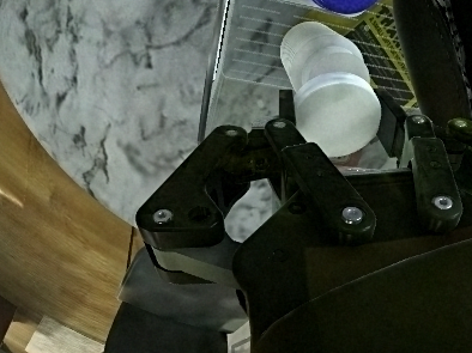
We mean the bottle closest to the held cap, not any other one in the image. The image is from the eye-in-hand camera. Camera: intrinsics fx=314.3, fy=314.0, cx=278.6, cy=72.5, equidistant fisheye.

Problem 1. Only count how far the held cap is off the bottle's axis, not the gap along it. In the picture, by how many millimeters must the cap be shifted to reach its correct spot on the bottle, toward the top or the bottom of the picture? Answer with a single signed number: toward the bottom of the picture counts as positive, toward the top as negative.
-4.4 mm
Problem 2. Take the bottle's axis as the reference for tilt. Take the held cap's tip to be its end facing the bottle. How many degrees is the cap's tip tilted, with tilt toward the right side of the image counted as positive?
5°
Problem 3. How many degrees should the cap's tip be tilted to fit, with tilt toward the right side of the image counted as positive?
-5°
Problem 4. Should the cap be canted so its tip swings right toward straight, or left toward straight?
Left
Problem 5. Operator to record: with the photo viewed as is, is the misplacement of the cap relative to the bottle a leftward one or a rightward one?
Leftward
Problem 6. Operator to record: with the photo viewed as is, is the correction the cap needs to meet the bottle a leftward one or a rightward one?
Rightward
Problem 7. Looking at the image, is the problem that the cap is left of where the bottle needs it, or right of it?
It's left of it.
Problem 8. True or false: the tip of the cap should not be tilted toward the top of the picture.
True
